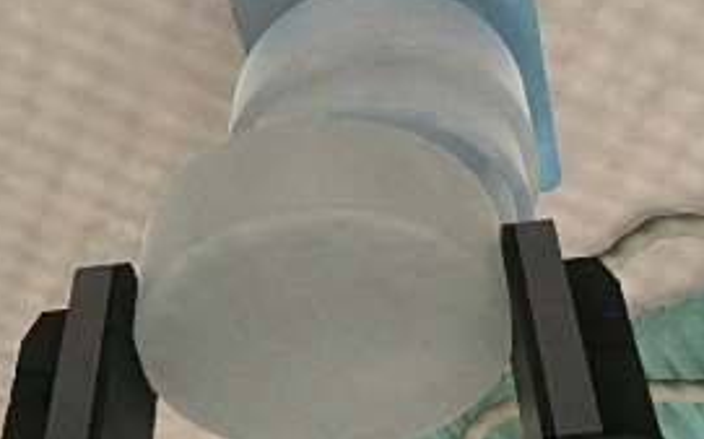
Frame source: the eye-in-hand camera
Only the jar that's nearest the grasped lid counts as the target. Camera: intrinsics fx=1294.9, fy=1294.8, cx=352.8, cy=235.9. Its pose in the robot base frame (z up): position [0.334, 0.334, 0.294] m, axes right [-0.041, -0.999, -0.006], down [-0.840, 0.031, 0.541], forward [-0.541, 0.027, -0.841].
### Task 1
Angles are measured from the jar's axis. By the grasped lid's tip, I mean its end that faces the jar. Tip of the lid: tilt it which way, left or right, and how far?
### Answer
2° to the right

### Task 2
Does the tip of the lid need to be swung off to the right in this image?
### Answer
Yes.

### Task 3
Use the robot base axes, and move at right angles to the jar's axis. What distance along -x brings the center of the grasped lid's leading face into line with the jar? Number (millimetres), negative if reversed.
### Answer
3.5

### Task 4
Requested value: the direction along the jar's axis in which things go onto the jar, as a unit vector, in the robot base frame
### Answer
[0.00, 0.00, -1.00]

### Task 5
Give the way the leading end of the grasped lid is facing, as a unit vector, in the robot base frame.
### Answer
[0.23, 0.03, -0.97]

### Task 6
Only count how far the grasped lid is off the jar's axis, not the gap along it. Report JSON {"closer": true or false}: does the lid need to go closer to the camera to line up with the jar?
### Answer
{"closer": false}

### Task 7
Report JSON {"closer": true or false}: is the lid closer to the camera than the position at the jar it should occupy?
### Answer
{"closer": true}

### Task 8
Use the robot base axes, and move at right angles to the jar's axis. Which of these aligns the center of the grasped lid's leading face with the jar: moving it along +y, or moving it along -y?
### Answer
-y

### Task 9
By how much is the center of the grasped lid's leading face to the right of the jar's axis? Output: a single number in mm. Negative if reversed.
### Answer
-8.6

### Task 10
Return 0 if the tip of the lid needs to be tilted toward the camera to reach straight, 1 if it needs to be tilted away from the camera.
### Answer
1

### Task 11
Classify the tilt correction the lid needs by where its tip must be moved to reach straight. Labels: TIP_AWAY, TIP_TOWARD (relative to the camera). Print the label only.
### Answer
TIP_AWAY
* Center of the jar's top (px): (382, 242)
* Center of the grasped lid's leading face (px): (322, 249)
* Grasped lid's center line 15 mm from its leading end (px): (324, 331)
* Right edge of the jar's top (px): (537, 243)
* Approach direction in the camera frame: [0.01, -0.54, 0.84]
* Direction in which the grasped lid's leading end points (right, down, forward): [-0.03, -0.72, 0.70]
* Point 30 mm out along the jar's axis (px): (385, 369)
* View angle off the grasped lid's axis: 46 deg
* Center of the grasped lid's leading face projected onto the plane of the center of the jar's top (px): (324, 223)
